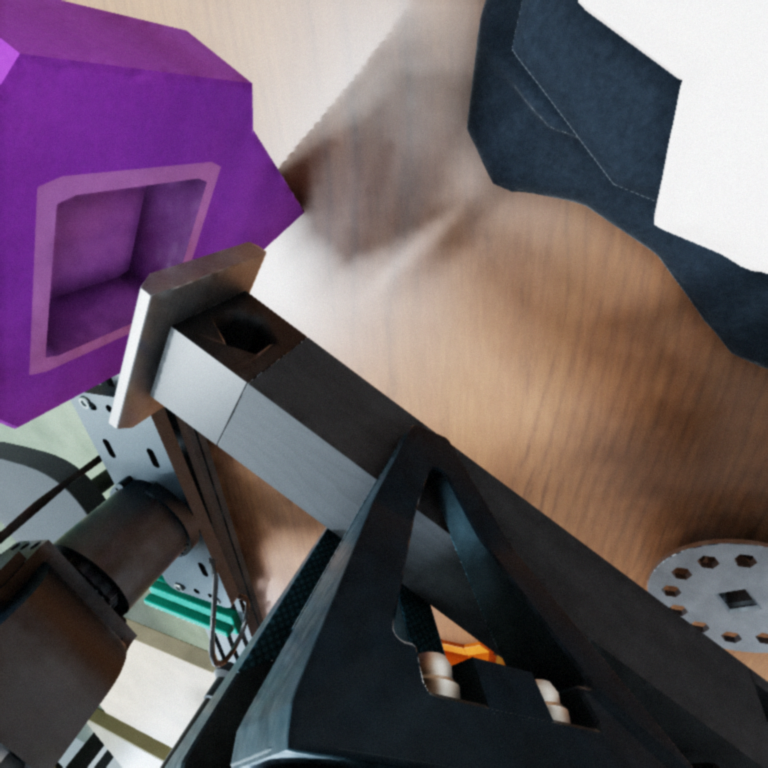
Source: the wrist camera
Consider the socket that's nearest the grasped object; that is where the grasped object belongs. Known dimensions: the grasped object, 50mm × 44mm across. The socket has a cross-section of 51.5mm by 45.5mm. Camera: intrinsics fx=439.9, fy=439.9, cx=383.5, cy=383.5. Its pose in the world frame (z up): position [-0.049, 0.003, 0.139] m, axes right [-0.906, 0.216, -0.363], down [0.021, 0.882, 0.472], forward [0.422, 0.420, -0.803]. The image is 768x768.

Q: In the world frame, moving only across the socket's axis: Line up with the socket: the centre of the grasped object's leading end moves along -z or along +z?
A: -z
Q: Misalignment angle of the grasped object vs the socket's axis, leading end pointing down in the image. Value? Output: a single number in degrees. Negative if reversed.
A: 2
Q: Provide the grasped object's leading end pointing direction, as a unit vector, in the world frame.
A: [0.71, -0.70, 0.01]
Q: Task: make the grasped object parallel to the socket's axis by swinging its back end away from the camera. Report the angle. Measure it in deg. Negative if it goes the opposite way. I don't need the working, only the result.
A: 1
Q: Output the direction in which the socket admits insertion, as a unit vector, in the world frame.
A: [0.69, -0.72, 0.00]
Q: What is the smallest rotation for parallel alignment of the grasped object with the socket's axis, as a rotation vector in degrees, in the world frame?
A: [1, 1, -2]
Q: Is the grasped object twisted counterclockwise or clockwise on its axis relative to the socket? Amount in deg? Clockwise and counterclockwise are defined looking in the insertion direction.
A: Clockwise, 2 degrees
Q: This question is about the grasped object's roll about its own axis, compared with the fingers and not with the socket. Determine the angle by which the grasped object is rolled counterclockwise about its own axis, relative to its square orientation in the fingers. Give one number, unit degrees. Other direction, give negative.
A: -2
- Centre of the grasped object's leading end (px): (182, 327)
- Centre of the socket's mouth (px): (128, 267)
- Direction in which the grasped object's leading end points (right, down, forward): [-0.80, -0.60, -0.01]
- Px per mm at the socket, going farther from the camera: 2.1
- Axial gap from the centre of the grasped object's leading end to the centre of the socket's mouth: 22.5 mm
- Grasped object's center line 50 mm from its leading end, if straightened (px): (321, 438)
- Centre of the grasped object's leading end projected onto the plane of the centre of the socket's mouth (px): (118, 277)
